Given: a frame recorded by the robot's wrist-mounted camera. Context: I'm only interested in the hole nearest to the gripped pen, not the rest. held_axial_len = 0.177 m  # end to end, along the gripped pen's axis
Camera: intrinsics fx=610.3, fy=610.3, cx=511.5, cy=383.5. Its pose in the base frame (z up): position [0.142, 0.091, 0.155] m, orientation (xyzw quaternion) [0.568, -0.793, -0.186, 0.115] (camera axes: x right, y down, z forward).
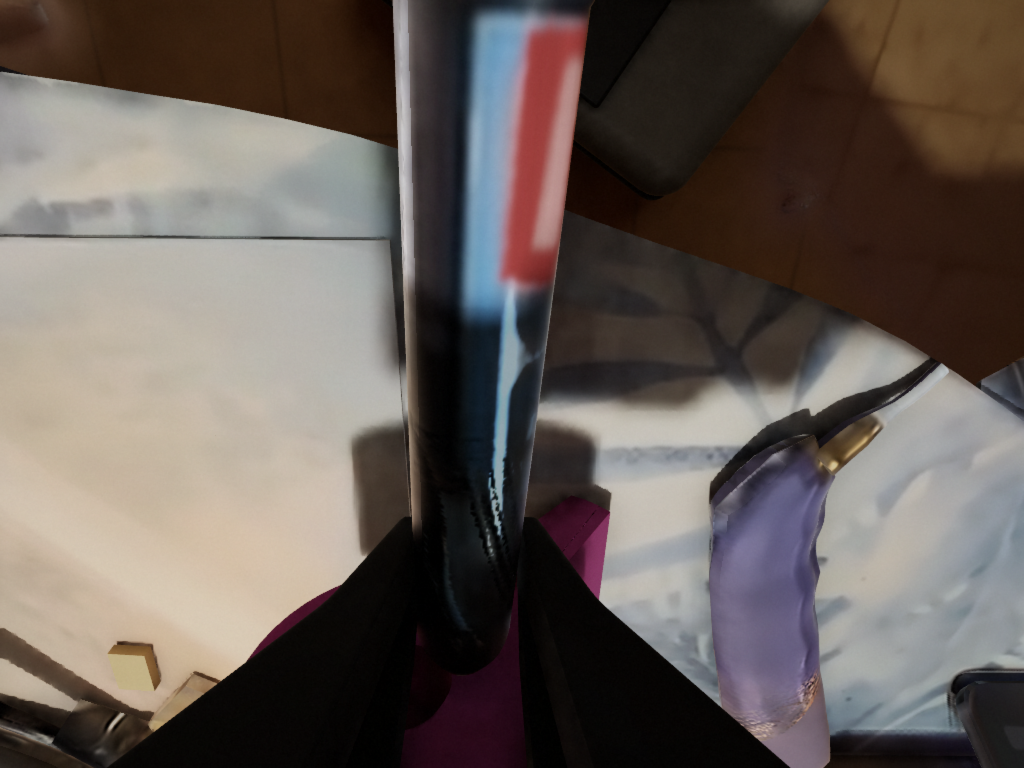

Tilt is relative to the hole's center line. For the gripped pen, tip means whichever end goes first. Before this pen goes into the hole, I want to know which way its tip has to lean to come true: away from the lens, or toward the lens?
Toward the lens
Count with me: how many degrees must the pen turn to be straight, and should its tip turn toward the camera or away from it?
8 degrees, toward the camera.
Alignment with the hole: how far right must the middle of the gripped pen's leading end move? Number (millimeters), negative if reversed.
-11.8
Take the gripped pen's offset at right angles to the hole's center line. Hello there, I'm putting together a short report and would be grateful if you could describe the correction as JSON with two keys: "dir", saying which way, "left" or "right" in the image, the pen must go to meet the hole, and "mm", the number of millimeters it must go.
{"dir": "left", "mm": 11.8}
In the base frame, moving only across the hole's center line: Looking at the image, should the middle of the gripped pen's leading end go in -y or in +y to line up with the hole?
+y
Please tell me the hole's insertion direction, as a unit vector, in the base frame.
[-0.93, 0.36, 0.00]
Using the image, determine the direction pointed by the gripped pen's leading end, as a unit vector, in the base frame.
[-0.91, 0.38, -0.14]
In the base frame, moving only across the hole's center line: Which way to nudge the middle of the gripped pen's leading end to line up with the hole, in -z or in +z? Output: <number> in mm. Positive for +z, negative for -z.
1.0
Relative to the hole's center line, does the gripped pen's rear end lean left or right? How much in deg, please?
0°
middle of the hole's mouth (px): (403, 684)
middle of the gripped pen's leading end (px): (461, 640)
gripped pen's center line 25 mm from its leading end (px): (463, 554)
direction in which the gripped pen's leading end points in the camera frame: [-0.06, 0.83, 0.55]
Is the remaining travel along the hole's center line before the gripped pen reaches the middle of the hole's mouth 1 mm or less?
no
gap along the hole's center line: 12.0 mm
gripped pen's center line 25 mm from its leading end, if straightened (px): (462, 539)
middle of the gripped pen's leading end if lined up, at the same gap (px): (400, 641)
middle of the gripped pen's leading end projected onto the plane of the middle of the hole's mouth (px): (461, 683)
